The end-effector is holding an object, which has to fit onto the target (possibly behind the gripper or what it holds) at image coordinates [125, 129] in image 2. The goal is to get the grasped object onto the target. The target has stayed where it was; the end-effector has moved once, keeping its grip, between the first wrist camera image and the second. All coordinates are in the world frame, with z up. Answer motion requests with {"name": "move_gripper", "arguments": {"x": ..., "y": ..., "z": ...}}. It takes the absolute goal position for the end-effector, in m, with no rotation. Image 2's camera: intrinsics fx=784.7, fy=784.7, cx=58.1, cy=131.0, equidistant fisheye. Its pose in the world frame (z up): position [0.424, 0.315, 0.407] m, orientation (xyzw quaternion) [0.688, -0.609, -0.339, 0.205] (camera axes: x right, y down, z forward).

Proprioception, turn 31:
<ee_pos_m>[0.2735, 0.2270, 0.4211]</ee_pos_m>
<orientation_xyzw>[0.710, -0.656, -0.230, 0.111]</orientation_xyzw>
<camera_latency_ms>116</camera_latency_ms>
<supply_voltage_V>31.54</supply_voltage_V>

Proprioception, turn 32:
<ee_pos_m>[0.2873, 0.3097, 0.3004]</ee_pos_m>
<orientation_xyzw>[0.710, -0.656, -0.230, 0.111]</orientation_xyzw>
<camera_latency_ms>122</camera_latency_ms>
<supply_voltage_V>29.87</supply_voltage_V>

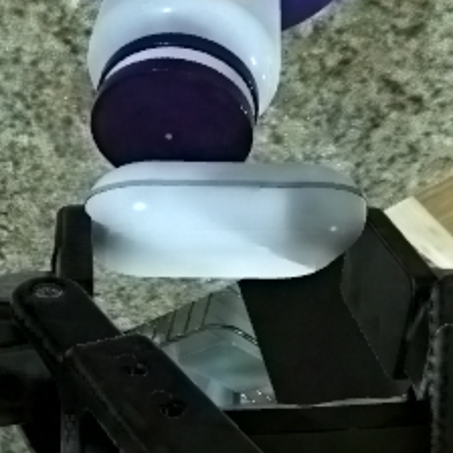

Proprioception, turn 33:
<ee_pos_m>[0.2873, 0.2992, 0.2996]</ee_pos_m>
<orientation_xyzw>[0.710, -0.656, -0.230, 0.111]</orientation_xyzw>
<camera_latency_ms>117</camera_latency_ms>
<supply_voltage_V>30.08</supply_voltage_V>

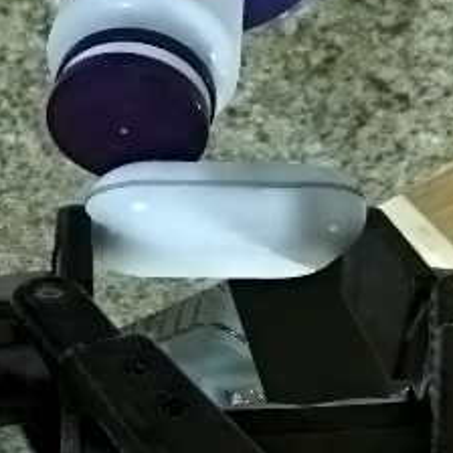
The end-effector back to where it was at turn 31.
{"name": "move_gripper", "arguments": {"x": 0.2735, "y": 0.2270, "z": 0.4211}}
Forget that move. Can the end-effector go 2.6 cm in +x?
{"name": "move_gripper", "arguments": {"x": 0.3133, "y": 0.2992, "z": 0.2996}}
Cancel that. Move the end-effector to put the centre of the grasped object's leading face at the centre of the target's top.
{"name": "move_gripper", "arguments": {"x": 0.2863, "y": 0.3225, "z": 0.2871}}
